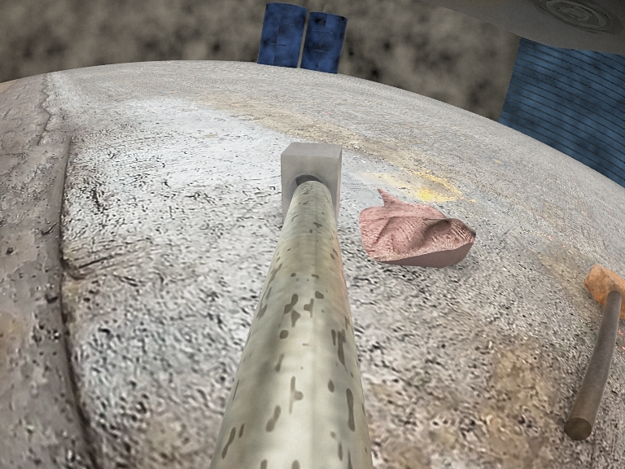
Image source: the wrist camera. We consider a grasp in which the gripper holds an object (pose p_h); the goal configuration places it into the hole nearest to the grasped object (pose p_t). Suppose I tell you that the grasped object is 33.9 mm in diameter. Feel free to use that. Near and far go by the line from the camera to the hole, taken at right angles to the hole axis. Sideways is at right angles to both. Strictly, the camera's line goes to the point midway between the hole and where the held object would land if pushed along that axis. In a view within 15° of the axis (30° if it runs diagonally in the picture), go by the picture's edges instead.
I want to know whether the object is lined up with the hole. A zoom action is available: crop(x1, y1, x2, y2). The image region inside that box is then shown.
crop(220, 150, 390, 320)
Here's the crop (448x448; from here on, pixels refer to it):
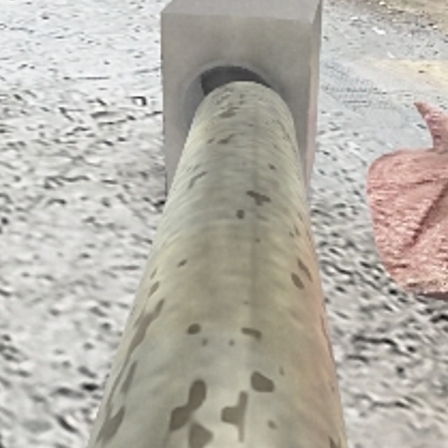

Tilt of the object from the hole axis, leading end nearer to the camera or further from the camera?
Further

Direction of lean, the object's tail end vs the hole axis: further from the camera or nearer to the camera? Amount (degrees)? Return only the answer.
Nearer, 12.8°

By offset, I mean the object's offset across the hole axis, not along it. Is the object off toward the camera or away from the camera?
toward the camera

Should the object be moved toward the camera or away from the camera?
away from the camera
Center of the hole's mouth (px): (230, 111)
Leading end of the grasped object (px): (243, 131)
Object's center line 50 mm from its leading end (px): (240, 174)
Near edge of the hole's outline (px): (248, 69)
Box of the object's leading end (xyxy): [192, 81, 293, 179]
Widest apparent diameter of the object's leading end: 102 px
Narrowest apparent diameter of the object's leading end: 98 px
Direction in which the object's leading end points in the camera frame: [0.02, -0.34, 0.94]
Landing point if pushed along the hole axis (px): (251, 109)
